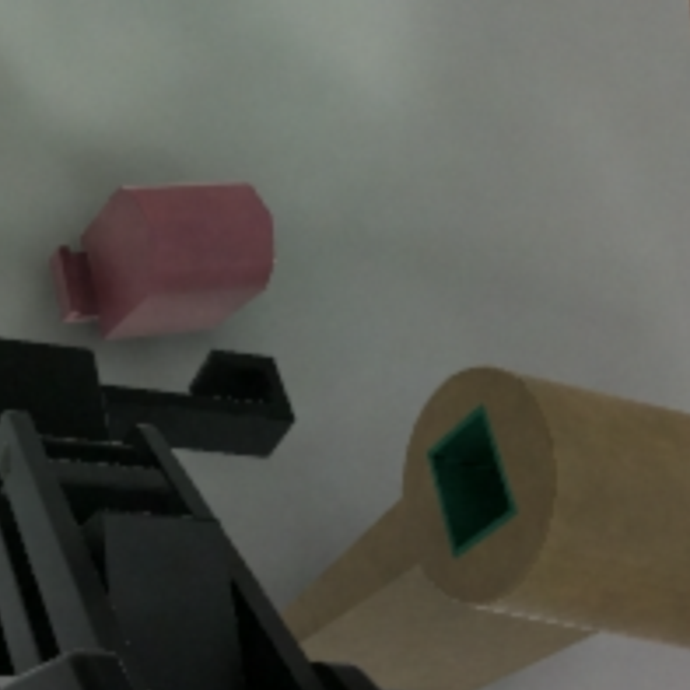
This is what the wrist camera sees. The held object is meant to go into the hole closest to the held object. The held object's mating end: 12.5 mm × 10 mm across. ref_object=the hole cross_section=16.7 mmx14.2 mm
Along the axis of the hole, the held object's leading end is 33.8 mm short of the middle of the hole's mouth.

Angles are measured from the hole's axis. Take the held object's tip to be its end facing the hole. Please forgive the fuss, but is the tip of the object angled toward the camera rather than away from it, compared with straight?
No

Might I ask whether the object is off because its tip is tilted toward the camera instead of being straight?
No

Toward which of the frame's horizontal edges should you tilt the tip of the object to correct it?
Toward the bottom edge

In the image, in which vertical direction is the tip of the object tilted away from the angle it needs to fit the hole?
Up

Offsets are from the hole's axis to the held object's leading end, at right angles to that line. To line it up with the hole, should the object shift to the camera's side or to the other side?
the camera's side

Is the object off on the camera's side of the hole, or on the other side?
the other side

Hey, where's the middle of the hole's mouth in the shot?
(468, 480)

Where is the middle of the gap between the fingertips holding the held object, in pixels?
(9, 388)

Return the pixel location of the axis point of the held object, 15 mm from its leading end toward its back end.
(184, 396)

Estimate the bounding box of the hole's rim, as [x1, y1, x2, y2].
[431, 412, 511, 549]

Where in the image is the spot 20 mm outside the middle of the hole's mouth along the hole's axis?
(354, 455)

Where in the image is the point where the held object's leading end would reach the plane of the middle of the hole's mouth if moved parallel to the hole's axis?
(463, 450)

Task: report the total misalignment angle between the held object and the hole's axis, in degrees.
6.9
